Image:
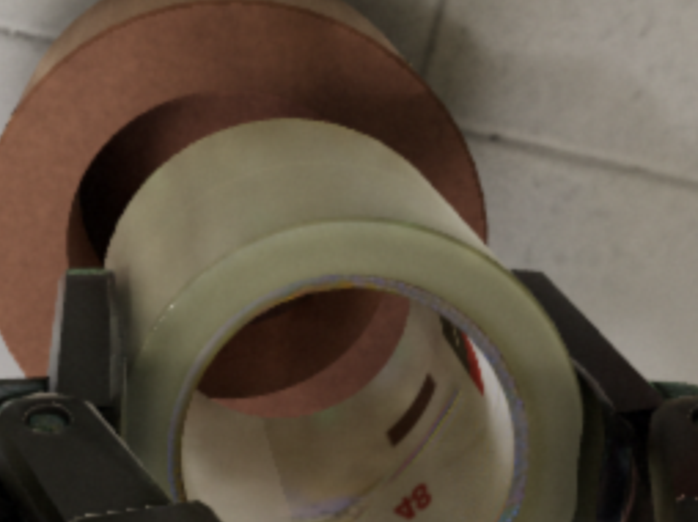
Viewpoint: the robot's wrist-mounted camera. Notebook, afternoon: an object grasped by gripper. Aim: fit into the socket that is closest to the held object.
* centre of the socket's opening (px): (228, 248)
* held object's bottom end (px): (283, 296)
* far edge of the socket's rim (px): (255, 398)
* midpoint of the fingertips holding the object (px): (295, 325)
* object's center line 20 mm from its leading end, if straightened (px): (296, 356)
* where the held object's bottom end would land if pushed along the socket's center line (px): (270, 239)
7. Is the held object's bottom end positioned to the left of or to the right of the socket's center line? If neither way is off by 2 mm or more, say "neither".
right
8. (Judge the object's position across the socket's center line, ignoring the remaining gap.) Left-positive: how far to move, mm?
7.5 mm
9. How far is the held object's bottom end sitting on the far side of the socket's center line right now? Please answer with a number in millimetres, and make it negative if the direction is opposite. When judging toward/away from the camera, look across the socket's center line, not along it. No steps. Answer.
-0.6
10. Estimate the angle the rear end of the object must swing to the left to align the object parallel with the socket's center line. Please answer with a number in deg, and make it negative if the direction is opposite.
4
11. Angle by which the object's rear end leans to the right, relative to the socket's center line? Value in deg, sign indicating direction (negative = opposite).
4
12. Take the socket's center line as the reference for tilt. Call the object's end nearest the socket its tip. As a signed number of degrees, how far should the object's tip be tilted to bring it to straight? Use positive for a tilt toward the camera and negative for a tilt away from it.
+2°
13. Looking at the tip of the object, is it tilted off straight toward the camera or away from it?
Away
